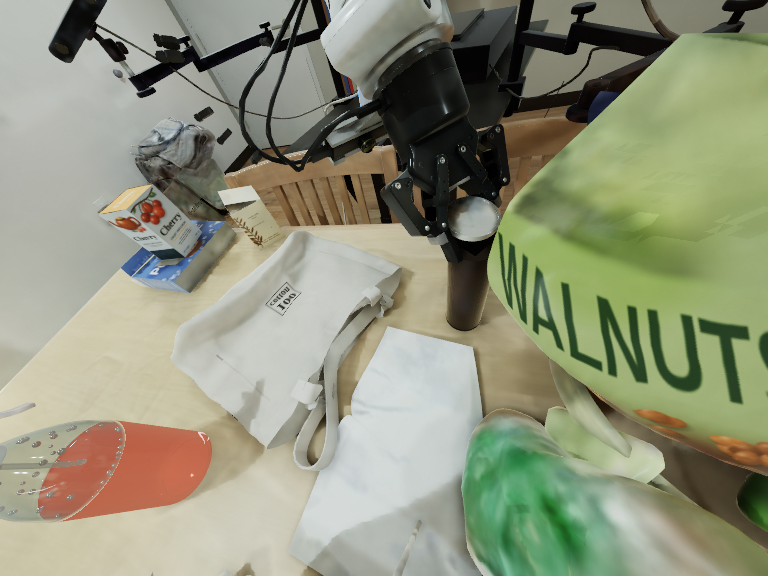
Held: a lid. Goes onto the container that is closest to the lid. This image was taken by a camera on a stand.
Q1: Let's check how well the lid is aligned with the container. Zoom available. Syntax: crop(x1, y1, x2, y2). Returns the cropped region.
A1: crop(430, 180, 530, 280)
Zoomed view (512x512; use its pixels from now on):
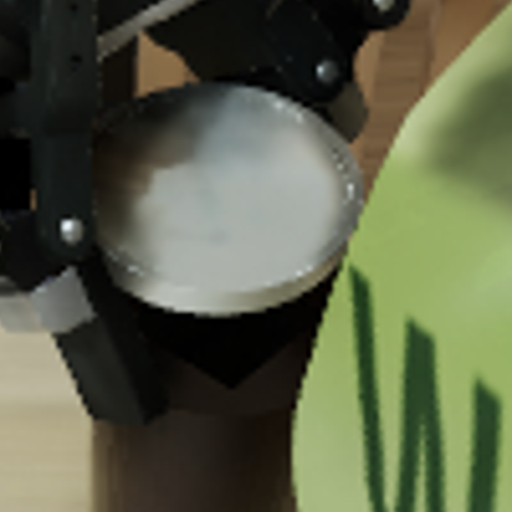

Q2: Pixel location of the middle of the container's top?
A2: (223, 319)

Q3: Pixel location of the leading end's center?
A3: (207, 206)

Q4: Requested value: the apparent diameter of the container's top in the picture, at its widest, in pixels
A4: 269 px

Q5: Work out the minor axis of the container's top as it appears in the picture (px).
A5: 183 px

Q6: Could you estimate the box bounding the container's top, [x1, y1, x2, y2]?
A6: [92, 233, 361, 416]

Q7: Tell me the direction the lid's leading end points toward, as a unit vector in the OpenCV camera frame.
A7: [0.12, 0.48, 0.87]

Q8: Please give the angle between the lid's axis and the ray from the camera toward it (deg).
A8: 44.5 degrees

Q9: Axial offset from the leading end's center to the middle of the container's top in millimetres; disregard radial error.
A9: 23.4 mm

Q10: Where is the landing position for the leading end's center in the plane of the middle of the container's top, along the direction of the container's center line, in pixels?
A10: (197, 291)

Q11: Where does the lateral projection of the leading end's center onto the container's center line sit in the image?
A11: (235, 235)

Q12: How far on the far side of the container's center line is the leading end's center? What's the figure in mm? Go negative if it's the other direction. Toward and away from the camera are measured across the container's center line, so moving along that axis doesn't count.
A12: 8.2

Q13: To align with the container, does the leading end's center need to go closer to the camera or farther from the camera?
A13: closer

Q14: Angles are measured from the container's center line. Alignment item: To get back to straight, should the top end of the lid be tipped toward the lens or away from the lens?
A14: The top end should be tipped 5.4° away from the lens.

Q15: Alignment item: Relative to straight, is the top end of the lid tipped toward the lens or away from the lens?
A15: The top end is tipped 5.4° toward the lens.

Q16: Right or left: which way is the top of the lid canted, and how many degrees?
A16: Right, 5.8 degrees

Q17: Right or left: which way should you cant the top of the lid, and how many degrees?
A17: Left, 5.8 degrees
